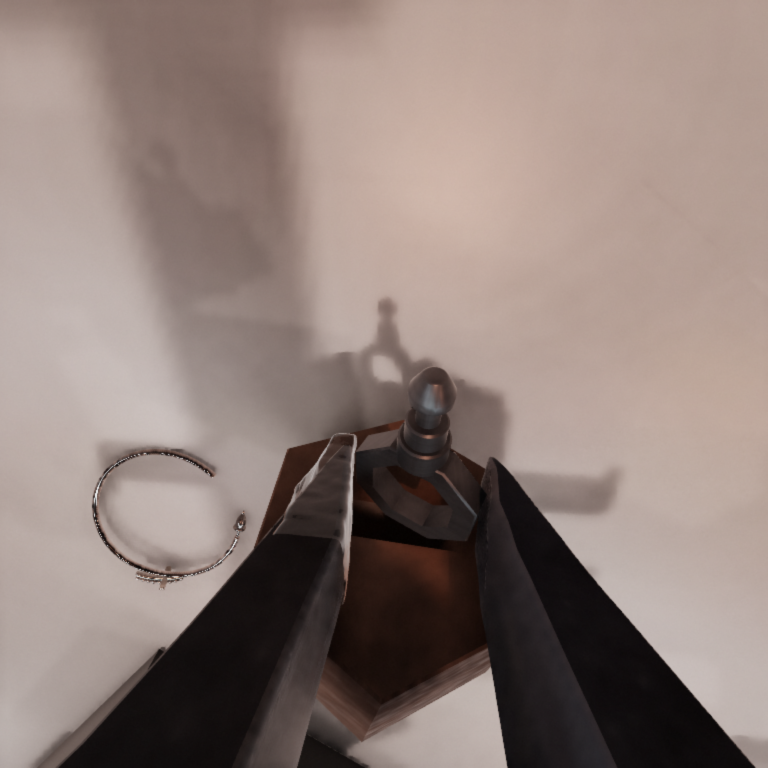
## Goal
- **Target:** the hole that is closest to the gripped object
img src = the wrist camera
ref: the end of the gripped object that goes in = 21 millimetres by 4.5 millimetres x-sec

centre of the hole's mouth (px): [395, 523]
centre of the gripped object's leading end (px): [411, 516]
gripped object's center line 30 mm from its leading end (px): [429, 409]
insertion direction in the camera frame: [-0.13, 0.74, 0.66]
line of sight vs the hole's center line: 32°
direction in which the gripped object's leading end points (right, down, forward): [-0.03, 0.69, 0.72]
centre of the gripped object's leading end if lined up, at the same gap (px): [401, 502]
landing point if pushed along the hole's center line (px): [404, 537]
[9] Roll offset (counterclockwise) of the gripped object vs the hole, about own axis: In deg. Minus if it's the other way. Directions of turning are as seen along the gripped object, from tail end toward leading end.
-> -25
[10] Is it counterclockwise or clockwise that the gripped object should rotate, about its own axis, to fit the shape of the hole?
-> counterclockwise
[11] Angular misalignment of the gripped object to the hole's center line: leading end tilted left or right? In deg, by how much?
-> right, 4°
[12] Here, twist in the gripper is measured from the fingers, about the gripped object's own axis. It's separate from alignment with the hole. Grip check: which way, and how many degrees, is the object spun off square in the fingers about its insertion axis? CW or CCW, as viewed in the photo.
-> CW 27°
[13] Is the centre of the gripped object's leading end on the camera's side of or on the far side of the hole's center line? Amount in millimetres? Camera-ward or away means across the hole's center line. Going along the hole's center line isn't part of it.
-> camera's side, 2.3 mm
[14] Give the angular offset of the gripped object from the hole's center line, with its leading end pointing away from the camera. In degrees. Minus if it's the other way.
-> 7
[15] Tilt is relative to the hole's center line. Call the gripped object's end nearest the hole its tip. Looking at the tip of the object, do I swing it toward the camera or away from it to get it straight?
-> Toward
